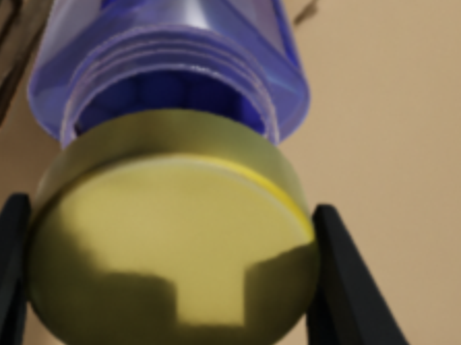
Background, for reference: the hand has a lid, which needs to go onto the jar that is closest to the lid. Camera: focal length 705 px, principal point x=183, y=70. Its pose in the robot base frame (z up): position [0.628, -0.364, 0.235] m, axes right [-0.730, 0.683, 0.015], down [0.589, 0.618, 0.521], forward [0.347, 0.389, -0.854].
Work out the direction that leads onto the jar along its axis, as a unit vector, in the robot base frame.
[0.00, 0.00, -1.00]
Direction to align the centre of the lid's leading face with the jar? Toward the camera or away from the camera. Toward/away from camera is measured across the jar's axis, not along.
Away
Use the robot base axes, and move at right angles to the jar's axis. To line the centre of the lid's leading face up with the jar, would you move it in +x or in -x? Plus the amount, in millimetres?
2 mm +x
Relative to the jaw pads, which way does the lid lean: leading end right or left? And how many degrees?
0°
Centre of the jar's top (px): x=169, y=155
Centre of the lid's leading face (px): x=170, y=224
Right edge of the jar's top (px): x=277, y=155
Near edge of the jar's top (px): x=169, y=62
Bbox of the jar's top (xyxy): [62, 63, 276, 233]
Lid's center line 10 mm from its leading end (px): x=170, y=258
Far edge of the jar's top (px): x=169, y=234
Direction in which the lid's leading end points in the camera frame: [-0.02, -0.48, 0.88]
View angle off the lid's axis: 41°
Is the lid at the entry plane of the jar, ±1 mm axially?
No
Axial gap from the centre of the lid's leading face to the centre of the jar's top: 26 mm
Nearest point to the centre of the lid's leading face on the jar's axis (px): x=169, y=231
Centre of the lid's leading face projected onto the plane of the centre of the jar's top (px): x=171, y=148
